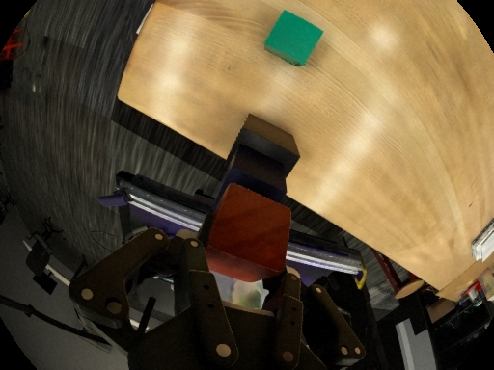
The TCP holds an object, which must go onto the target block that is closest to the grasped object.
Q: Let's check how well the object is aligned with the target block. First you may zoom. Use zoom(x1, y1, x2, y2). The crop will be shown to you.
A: zoom(150, 120, 340, 310)
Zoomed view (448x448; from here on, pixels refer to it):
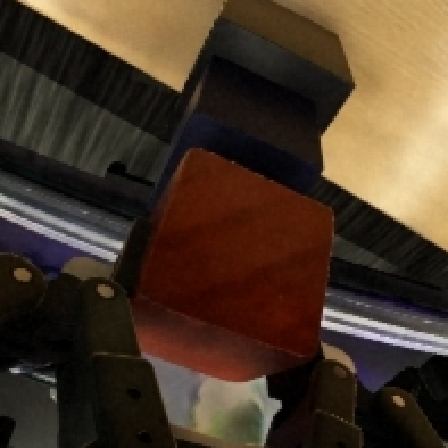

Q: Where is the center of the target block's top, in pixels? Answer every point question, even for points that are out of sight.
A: [229, 191]

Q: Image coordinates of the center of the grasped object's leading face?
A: [234, 214]

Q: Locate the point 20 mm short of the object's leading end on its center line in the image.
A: [220, 265]

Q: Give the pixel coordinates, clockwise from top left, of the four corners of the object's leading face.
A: [192, 141], [337, 208], [264, 266], [148, 217]

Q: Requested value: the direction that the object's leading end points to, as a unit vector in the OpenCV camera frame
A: [0.22, -0.73, 0.65]

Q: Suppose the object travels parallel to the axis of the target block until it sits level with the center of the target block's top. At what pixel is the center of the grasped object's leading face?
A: [236, 194]

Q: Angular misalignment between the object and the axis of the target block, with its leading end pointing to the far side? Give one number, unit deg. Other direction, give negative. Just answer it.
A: -15

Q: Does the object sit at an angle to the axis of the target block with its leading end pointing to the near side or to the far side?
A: Near side

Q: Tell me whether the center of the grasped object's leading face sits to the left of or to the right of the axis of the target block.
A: Right

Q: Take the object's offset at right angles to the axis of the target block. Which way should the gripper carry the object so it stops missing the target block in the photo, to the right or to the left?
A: It should carry it to the left.

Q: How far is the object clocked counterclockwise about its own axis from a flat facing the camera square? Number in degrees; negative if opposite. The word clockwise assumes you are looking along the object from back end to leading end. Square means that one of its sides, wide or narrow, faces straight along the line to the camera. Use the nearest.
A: -16
